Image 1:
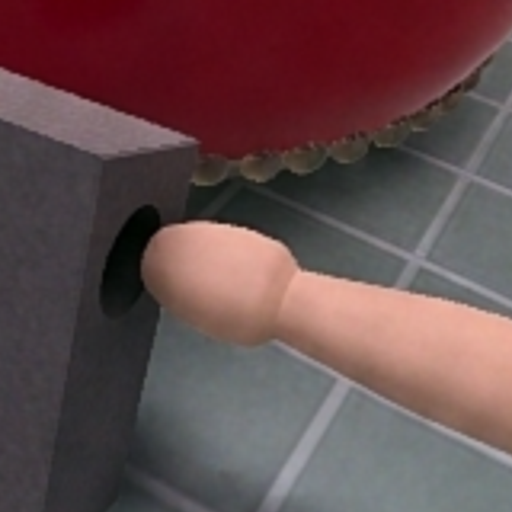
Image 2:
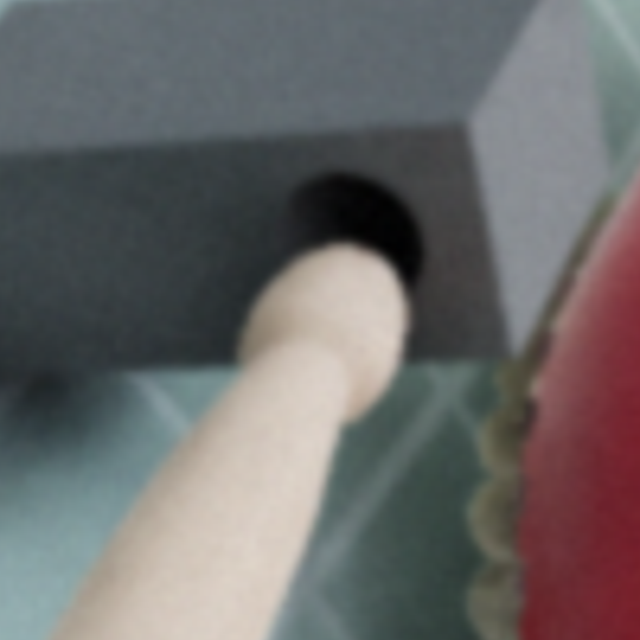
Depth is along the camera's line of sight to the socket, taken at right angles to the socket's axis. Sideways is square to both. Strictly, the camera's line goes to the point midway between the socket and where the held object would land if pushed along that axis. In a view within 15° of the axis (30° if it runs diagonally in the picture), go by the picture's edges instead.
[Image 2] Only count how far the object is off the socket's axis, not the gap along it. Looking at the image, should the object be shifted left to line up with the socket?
Yes
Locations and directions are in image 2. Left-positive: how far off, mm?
-2 mm
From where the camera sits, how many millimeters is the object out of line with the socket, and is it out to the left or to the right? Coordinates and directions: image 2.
2 mm, to the right
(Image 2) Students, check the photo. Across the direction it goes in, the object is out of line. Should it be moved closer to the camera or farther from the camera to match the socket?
Closer
